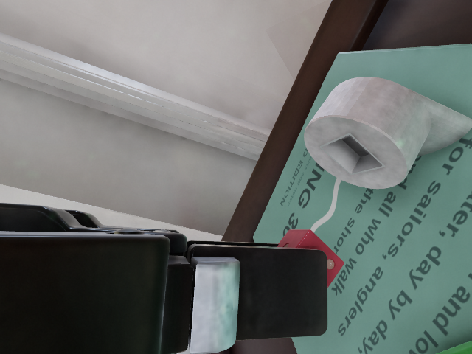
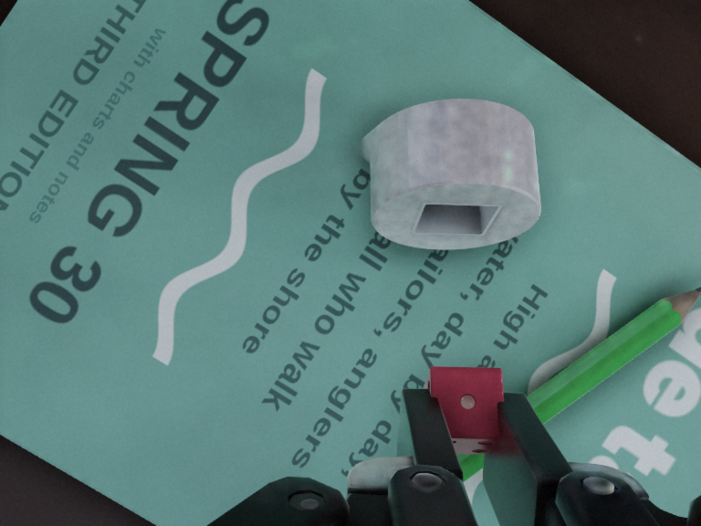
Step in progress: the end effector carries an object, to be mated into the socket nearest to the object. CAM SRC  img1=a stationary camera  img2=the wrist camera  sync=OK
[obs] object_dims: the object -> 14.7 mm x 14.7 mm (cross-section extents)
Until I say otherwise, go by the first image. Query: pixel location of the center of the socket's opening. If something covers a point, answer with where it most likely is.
(350, 156)
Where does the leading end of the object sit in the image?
(315, 244)
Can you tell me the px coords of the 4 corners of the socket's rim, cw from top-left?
(321, 147), (349, 134), (383, 165), (350, 173)
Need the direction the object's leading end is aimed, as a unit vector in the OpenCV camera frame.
[0.65, -0.70, 0.30]
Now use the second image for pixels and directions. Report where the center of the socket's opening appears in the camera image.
(454, 219)
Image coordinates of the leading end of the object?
(461, 377)
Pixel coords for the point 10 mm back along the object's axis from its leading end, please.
(463, 423)
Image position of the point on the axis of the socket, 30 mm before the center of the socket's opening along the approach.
(461, 352)
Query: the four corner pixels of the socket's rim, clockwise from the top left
(425, 204), (499, 206), (481, 234), (414, 232)
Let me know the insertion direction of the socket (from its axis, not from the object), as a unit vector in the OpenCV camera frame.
[0.00, -0.94, 0.34]
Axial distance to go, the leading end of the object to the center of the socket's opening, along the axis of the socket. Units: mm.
34.1 mm
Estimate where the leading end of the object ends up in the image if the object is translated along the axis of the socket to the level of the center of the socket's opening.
(453, 229)
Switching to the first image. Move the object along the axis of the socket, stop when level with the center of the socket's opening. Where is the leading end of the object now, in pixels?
(362, 165)
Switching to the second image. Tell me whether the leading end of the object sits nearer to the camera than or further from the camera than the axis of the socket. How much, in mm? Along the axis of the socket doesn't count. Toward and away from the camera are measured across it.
Further, 5.4 mm
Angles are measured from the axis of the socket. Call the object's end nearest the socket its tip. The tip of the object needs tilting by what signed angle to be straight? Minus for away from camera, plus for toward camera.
+6°
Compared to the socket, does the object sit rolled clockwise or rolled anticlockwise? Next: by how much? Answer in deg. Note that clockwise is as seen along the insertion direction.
Anticlockwise, 3 degrees
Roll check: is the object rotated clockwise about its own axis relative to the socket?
No
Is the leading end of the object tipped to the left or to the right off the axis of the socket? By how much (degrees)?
0 degrees
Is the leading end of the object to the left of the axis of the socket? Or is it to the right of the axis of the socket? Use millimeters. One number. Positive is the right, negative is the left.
-0.4
